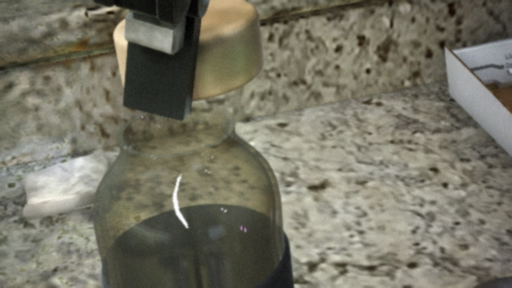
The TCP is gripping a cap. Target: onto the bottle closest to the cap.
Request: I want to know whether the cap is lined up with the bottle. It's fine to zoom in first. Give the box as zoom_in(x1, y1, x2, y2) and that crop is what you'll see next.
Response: zoom_in(70, 0, 330, 260)
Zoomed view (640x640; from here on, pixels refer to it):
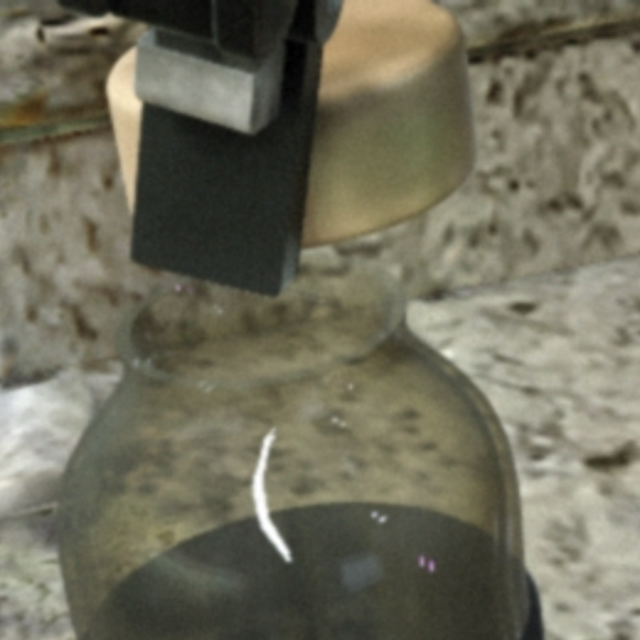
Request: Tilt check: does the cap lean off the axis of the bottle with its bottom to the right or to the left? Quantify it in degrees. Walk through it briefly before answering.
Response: Bottom at (306, 186)
10 mm back along its center line: (295, 120)
If it were straight, that would be at (297, 121)
The difference has a component of 1.7 px to the left
At about 7.14 px/mm, that's 1.7 / 7.14 = 0.2 mm
Its back end leans asin(0.2 / 10) = 1° that way, so its bottom points to the right
Answer: right, 1 degree
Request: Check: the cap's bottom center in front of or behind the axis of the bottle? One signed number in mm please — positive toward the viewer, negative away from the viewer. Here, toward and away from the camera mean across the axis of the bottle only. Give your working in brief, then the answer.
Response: Bottom at (306, 186), bottle at (261, 316)
Gap along the axis ≈ 12.4 mm
Pushed straight on, it lands at (317, 265)
Its miss has a component of 42.5 px away from the viewer
Scale that way ≈ 3.01 px/mm
Offset = 42.5 / 3.01 = 14.1 mm
Answer: -14.1
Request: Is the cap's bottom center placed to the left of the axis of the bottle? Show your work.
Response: Bottom at (306, 186), bottle at (261, 316)
Gap along the axis ≈ 12.4 mm
Pushed straight on, it lands at (317, 265)
Its miss has a component of 63.2 px to the right
Scale that way ≈ 7.08 px/mm
Offset = 63.2 / 7.08 = 8.9 mm
Answer: no
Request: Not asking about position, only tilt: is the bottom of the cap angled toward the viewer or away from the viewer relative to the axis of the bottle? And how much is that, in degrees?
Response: toward, 2 degrees
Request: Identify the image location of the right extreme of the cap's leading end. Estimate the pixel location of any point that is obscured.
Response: (480, 157)
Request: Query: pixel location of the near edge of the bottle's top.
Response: (269, 383)
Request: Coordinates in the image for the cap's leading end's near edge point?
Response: (318, 252)
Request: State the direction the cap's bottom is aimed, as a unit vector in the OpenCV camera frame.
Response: [0.13, 0.90, 0.42]
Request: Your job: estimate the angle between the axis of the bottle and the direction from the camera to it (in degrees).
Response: 64 degrees
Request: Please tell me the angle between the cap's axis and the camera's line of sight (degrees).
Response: 69 degrees
